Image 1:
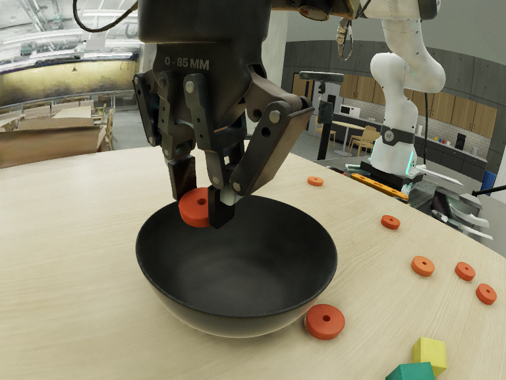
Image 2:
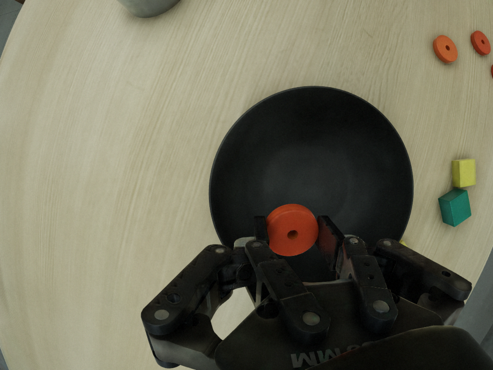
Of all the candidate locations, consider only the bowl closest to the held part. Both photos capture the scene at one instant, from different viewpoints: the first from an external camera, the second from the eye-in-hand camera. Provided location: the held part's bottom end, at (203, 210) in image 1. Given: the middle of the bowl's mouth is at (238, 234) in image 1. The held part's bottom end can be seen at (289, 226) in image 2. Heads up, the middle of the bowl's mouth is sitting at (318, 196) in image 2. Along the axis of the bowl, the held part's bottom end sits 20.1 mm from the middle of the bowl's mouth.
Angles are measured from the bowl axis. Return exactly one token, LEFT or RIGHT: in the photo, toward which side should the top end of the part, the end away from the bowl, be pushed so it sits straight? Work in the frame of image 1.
RIGHT
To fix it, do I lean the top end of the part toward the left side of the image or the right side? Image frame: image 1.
Right side
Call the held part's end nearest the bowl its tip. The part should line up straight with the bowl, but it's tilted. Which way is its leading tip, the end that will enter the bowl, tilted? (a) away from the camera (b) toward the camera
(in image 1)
a
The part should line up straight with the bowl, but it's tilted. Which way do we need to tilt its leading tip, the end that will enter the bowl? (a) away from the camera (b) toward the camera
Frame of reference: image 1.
b
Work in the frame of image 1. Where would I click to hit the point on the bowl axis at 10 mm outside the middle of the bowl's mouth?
(239, 224)
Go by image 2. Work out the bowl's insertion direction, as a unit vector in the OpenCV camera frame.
[0.09, -0.10, 0.99]
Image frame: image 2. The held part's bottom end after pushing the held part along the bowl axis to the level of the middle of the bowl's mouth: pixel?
(287, 219)
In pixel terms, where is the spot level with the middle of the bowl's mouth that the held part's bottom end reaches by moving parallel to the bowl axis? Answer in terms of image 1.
(203, 231)
